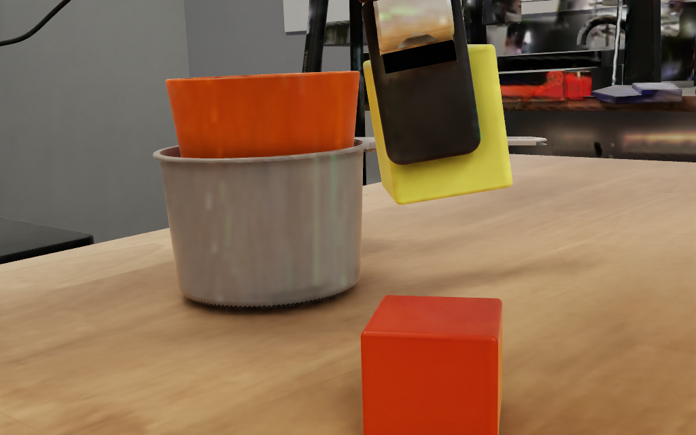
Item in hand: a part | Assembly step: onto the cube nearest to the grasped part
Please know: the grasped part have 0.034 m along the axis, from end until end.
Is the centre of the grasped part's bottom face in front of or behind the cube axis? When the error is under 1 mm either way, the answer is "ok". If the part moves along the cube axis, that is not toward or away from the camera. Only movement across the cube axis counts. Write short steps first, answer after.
Leading end at (443, 188), cube at (434, 313)
Gap along the axis ≈ 30.8 mm
Pushed straight on, it lands at (446, 304)
Its miss has a component of 8.9 px away from the viewer
Scale that way ≈ 1.14 px/mm
Offset = 8.9 / 1.14 = 7.8 mm
=> behind
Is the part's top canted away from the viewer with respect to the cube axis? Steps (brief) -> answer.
If it were straight, the part would be seen about 81° from end-on
It's seen about 79° from end-on
Its top leans 81 - 79 = 2° toward the viewer, so its leading end points away from the viewer
=> no
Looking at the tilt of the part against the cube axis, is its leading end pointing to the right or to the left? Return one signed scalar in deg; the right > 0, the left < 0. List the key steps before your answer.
Leading end at (443, 188)
10 mm back along its center line: (438, 149)
If it were straight, that would be at (443, 149)
The difference has a component of 4.8 px to the left
At about 3.98 px/mm, that's 4.8 / 3.98 = 1.2 mm
Its top leans asin(1.2 / 10) = 7° that way, so its leading end points to the right
=> 7
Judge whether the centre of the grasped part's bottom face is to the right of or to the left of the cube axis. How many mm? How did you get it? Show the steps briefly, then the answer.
Leading end at (443, 188), cube at (434, 313)
Gap along the axis ≈ 30.8 mm
Pushed straight on, it lands at (446, 304)
Its miss has a component of 11.3 px to the right
Scale that way ≈ 3.9 px/mm
Offset = 11.3 / 3.9 = 2.9 mm
=> 2.9 mm right
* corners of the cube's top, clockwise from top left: (382, 294), (502, 296), (497, 336), (359, 332)
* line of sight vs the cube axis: 73°
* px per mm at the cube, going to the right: 4.0
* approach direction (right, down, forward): [0.04, 0.98, 0.18]
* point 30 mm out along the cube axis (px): (432, 196)
